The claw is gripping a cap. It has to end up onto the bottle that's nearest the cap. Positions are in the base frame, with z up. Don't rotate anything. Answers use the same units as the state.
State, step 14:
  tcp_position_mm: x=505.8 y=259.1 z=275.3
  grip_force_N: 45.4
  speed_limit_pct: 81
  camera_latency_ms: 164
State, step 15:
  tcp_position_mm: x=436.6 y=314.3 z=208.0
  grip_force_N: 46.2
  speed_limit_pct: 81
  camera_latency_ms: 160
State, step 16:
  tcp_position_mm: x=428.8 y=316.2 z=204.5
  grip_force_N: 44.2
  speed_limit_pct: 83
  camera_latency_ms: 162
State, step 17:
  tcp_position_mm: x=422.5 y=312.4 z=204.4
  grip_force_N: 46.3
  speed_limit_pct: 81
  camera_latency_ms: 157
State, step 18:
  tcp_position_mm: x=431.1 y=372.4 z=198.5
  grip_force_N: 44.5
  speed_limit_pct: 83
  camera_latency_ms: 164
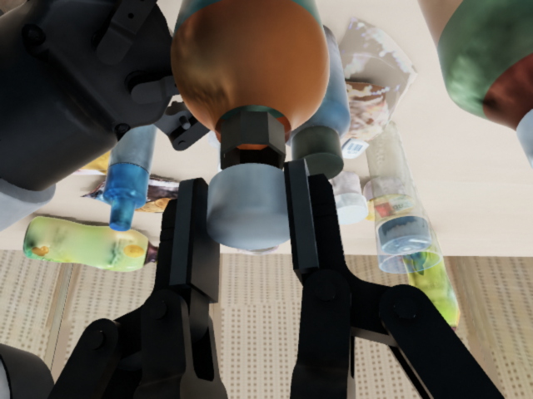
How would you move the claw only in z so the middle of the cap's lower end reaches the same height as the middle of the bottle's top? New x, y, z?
x=431.1 y=372.4 z=189.5
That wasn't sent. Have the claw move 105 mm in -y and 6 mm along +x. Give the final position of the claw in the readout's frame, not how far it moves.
x=437.1 y=267.4 z=198.5
